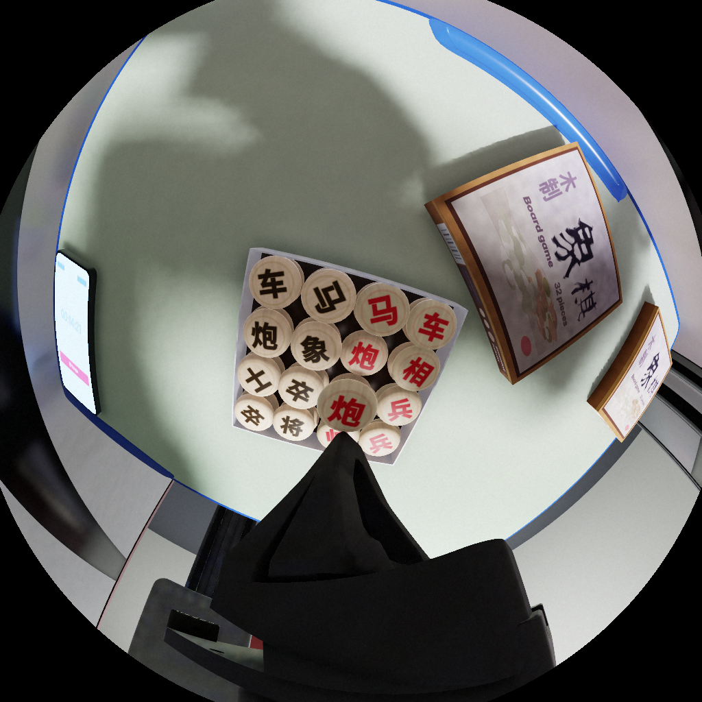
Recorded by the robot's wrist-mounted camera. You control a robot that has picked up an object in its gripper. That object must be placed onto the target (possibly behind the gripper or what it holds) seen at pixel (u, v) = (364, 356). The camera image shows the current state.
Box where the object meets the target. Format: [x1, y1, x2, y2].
[280, 320, 420, 460]
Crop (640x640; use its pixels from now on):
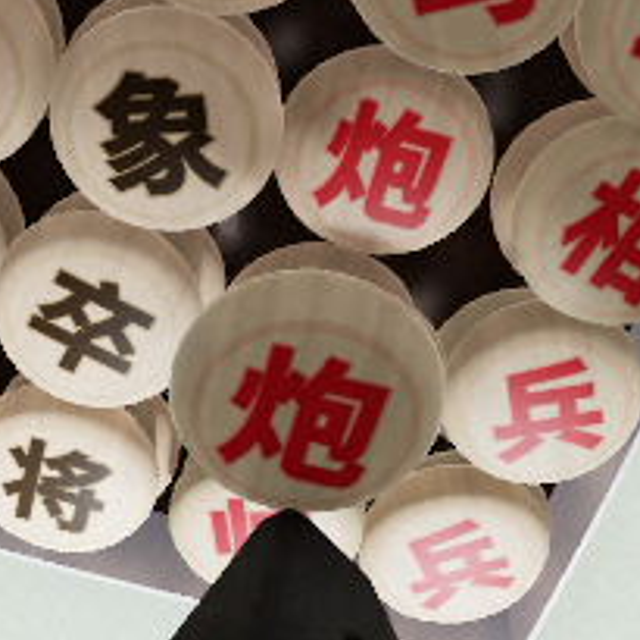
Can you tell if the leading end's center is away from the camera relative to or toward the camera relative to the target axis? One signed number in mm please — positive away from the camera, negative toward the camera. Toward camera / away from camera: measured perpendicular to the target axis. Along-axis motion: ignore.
+9.1
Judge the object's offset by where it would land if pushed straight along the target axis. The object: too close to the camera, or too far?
Too far
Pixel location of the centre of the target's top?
(384, 166)
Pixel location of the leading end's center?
(308, 372)
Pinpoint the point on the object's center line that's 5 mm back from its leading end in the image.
(306, 401)
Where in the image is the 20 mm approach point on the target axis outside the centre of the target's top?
(389, 246)
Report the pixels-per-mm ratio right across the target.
8.4
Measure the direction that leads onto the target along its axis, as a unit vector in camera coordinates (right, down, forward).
[0.02, -0.39, 0.92]
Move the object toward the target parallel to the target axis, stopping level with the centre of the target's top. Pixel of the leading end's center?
(316, 234)
